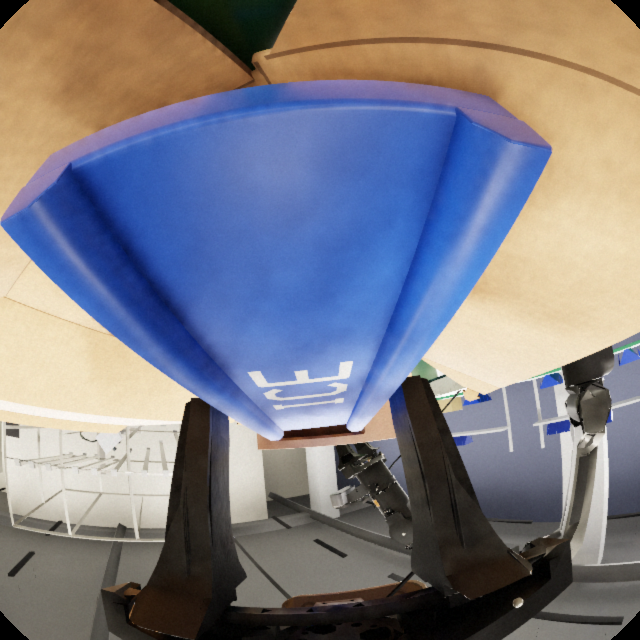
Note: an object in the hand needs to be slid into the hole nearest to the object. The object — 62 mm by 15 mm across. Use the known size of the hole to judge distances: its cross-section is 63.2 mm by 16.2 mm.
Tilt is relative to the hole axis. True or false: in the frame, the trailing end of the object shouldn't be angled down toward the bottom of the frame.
False
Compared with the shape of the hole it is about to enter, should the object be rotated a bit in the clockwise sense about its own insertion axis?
Yes
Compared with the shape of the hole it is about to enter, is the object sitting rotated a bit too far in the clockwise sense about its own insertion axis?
No
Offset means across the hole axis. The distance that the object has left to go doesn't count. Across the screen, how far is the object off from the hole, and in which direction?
2.7 mm to the left
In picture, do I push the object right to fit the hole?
Yes
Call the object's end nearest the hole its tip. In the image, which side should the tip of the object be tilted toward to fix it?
Left
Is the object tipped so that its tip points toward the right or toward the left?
Its tip points toward the right.
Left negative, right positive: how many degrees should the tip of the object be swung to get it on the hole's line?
-2°
